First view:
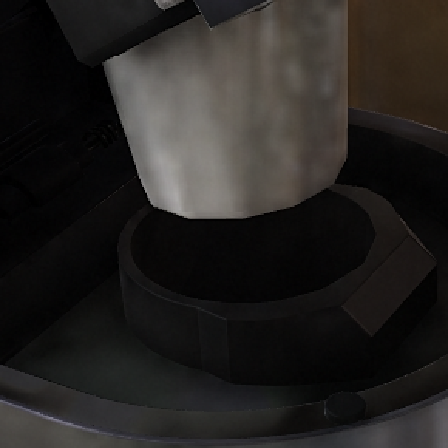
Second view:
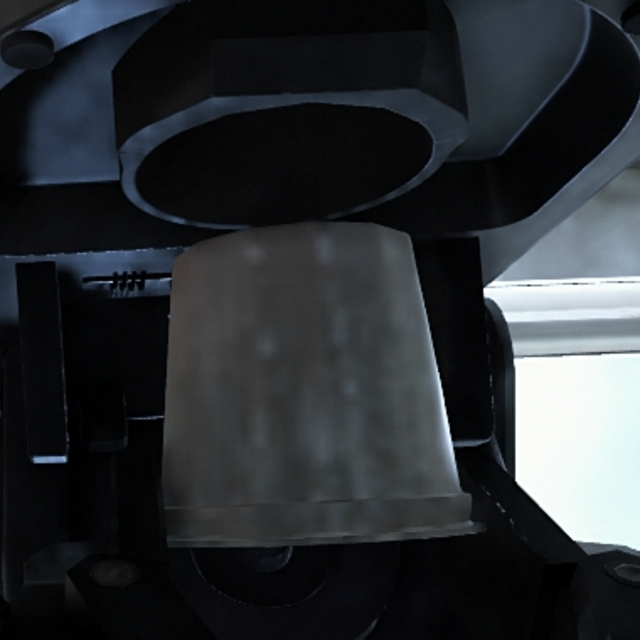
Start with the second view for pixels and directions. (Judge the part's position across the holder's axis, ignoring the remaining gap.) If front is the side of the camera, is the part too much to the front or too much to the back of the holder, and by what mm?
Too much to the back, 1 mm.
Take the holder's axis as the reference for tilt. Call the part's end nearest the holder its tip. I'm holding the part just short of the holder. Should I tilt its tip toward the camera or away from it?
Away from the camera.
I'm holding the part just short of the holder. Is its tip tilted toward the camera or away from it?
Toward the camera.
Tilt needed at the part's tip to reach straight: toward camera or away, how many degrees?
Away, 6°
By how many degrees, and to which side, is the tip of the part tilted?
2° to the right
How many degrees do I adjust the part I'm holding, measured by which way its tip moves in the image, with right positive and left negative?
-2°
